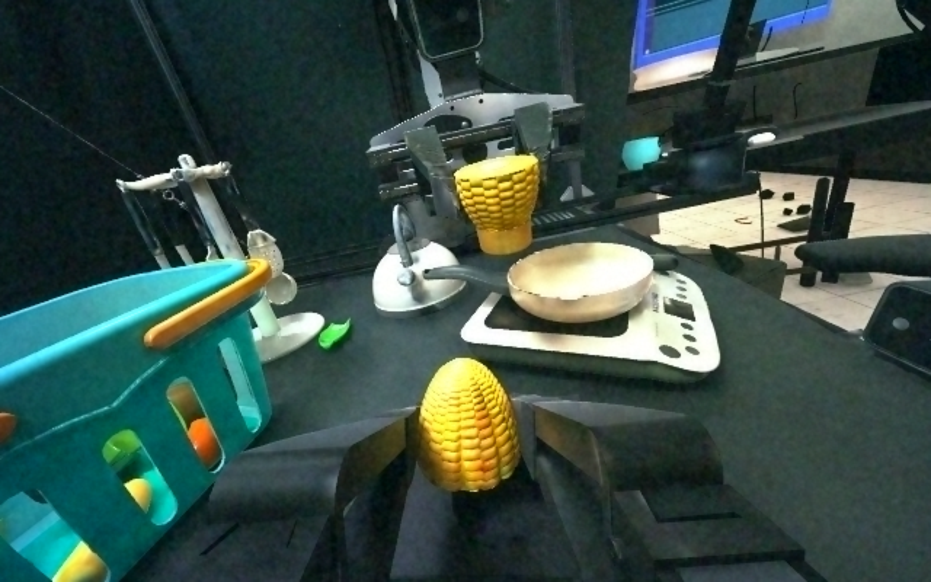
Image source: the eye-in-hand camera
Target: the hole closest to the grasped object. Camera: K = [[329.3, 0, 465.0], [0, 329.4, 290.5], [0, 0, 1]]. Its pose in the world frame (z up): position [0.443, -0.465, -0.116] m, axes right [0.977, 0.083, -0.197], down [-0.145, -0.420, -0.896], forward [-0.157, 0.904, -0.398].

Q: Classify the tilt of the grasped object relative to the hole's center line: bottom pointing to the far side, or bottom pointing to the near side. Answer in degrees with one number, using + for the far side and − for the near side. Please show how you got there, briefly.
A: If it were straight, the grasped object would be seen about 41° from end-on
It's seen about 50° from end-on
Its upper end leans 50 - 41 = 9° to the far side, so its bottom points to the near side
=> -9
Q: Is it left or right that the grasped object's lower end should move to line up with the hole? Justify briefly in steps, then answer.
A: Bottom at (468, 451), hole at (501, 489)
Gap along the axis ≈ 23.9 mm
Pushed straight in, it lands at (480, 492)
Its miss has a component of 21.5 px left
Scale that way ≈ 2.43 px/mm
Offset = 21.5 / 2.43 = 8.8 mm
=> right
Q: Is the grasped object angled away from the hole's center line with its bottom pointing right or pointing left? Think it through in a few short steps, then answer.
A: Bottom at (468, 451)
30 mm back along its center line: (462, 381)
If it were straight, that would be at (452, 391)
The difference has a component of 12.4 px right
At about 2.83 px/mm, that's 12.4 / 2.83 = 4.4 mm
Its upper end leans asin(4.4 / 30) = 8° that way, so its bottom points left
=> left
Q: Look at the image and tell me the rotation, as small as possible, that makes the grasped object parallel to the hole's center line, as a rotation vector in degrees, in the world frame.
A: [10, -6, 0]
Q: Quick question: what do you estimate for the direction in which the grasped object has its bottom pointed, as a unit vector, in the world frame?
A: [-0.11, -0.18, -0.98]
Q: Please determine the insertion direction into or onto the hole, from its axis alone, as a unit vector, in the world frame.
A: [0.00, 0.00, -1.00]
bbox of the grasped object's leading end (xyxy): [417, 419, 520, 493]
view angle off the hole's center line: 35°
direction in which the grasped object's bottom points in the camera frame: [0.08, 0.97, 0.25]
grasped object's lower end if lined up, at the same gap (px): (491, 448)
